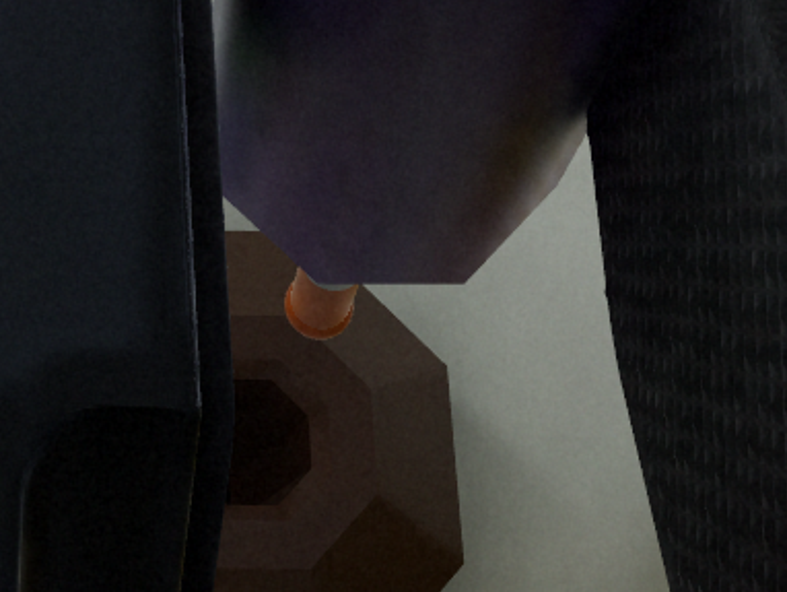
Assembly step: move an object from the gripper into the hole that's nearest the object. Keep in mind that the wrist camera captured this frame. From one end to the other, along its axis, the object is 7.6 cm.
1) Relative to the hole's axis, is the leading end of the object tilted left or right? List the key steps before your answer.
Leading end at x=316, y=314
50 mm back along its center line: x=412, y=12
If it were straight, that would be at x=559, y=79
The difference has a component of 136.8 px left
At about 20.68 px/mm, that's 136.8 / 20.68 = 6.6 mm
Its rear end leans asin(6.6 / 50) = 8° that way, so its leading end points right
Answer: right
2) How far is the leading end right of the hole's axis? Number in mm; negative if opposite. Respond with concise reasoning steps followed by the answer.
Leading end at x=316, y=314, hole at x=253, y=438
Gap along the axis ≈ 49.2 mm
Pushed straight in, it lands at x=189, y=436
Its miss has a component of 63.5 px left
Scale that way ≈ 11.09 px/mm
Offset = 63.5 / 11.09 = 5.7 mm
Answer: -5.7
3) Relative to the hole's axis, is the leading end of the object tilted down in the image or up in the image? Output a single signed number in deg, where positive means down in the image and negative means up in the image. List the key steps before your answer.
Leading end at x=316, y=314
50 mm back along its center line: x=412, y=12
If it were straight, that would be at x=559, y=79
The difference has a component of 66.3 px up in the image
At about 20.19 px/mm, that's 66.3 / 20.19 = 3.3 mm
Its rear end leans asin(3.3 / 50) = 4° that way, so its leading end points down in the image
Answer: 4
